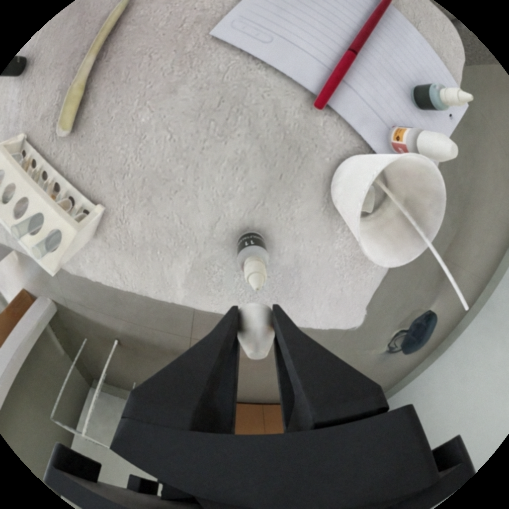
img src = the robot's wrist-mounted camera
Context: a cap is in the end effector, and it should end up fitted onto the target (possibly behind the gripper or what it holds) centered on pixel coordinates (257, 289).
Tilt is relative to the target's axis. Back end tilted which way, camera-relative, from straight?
Away from the camera.

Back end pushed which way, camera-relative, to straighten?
Toward the camera.

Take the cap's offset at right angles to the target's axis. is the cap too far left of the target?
yes

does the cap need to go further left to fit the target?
no

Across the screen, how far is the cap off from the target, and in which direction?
2.8 mm to the left

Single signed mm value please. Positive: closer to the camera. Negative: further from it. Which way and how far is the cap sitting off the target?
-6.9
